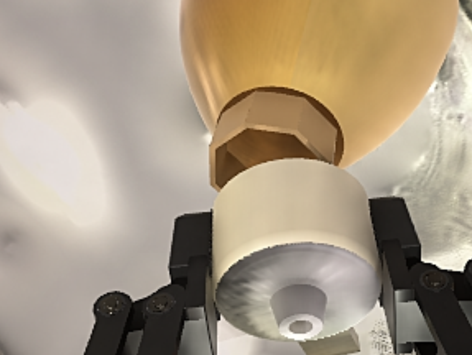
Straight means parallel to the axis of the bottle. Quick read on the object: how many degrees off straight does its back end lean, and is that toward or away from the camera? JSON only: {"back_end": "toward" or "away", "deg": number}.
{"back_end": "away", "deg": 2.2}
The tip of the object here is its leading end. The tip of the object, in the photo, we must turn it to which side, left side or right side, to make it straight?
right
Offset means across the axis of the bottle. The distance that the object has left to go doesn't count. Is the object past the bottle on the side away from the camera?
Yes
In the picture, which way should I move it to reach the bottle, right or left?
left
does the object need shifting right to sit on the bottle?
no
